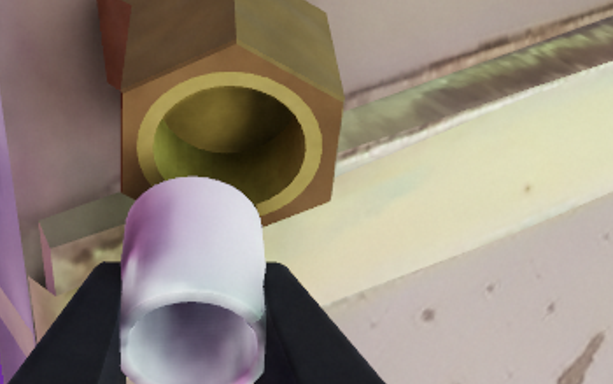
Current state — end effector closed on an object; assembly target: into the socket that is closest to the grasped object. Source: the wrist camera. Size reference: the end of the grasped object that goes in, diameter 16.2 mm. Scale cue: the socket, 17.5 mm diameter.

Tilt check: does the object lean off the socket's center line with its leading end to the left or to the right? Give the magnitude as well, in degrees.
0 deg
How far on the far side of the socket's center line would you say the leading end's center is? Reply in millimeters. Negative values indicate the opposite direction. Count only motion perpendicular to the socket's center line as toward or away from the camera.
+9
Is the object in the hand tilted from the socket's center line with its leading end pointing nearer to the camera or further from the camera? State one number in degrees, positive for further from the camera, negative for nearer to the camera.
-1
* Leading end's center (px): (193, 227)
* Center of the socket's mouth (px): (229, 149)
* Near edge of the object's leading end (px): (192, 174)
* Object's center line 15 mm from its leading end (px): (192, 329)
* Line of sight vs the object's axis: 43 deg
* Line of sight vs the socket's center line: 38 deg
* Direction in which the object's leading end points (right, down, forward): [0.03, -0.49, 0.87]
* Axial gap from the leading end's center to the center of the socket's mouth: 3 mm
